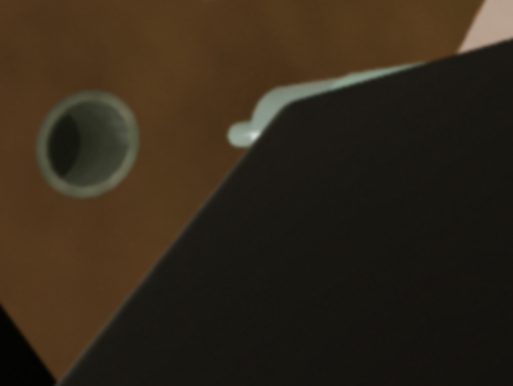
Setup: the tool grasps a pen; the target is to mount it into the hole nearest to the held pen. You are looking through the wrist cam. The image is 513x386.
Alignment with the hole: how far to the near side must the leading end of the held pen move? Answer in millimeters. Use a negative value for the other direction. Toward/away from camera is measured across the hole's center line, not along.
+2.7
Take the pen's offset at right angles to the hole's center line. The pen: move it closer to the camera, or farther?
Closer
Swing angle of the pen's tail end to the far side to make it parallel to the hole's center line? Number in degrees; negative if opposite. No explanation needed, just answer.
-9
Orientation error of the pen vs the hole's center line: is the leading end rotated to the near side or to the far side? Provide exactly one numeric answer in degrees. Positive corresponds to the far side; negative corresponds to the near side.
-9
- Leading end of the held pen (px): (232, 135)
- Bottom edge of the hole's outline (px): (86, 187)
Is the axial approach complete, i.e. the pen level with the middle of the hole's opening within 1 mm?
No
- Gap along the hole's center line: 22.7 mm
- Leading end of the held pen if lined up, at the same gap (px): (204, 138)
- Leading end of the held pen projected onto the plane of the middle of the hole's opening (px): (116, 141)
